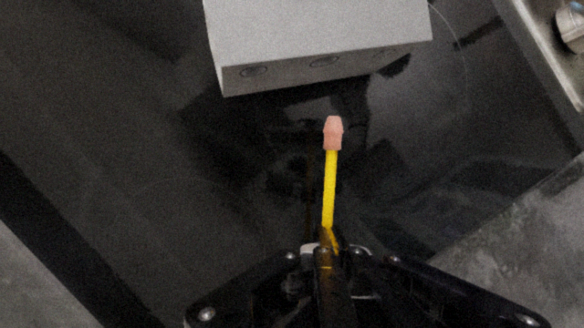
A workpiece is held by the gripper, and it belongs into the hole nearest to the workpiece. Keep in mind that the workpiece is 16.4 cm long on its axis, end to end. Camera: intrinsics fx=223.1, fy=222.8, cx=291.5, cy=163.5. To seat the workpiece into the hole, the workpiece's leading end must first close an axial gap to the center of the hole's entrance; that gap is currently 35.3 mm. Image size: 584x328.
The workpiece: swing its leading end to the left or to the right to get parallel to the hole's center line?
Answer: Left
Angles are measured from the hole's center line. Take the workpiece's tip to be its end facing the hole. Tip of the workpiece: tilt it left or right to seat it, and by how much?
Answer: Left by 15.1°
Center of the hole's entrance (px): (324, 61)
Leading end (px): (334, 116)
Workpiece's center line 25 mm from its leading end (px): (331, 153)
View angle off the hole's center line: 74.2 degrees
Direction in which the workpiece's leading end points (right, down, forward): [0.04, -0.99, -0.16]
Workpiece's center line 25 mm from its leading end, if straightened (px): (341, 152)
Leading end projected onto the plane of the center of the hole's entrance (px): (323, 62)
